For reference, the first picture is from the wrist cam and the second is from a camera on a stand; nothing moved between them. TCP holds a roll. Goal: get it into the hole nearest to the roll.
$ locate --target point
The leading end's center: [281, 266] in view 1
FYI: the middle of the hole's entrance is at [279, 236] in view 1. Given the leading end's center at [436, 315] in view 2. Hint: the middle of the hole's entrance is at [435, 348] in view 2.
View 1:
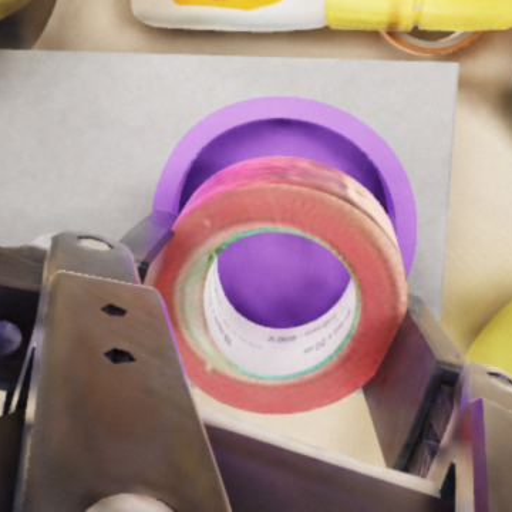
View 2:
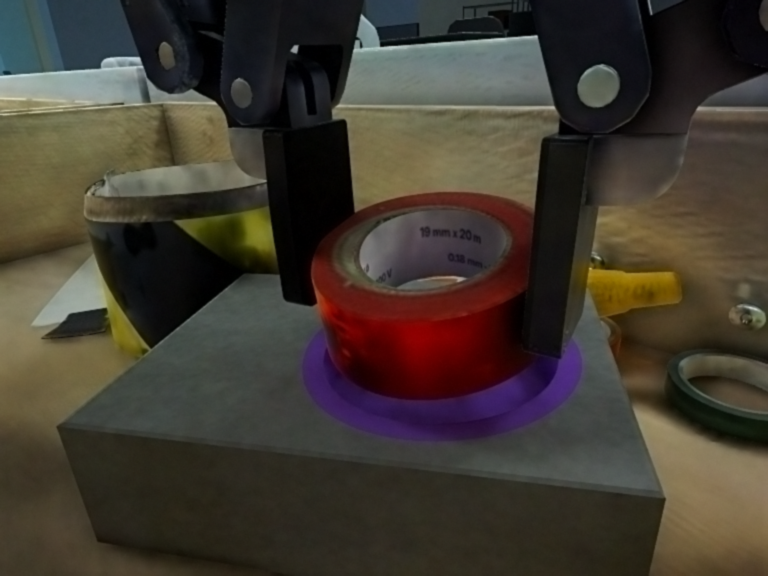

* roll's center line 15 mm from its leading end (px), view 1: [277, 302]
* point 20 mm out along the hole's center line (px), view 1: [279, 260]
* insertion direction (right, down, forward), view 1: [0.02, -0.14, 0.99]
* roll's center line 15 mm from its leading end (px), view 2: [429, 257]
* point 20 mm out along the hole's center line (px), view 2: [435, 269]
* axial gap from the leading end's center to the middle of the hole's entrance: 10.7 mm
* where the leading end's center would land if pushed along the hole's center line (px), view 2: [436, 357]
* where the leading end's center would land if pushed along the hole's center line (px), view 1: [281, 253]
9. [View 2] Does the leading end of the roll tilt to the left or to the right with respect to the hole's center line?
right
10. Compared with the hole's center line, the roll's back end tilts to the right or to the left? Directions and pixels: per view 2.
left
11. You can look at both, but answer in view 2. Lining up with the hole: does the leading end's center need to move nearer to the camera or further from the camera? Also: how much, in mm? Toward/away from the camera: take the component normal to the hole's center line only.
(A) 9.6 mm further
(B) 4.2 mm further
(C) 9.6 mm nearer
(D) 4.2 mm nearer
B
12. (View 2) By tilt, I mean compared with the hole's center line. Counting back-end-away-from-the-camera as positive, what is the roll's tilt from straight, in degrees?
-11 degrees
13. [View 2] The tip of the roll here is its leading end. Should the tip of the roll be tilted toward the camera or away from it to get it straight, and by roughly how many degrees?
Toward the camera, 11°
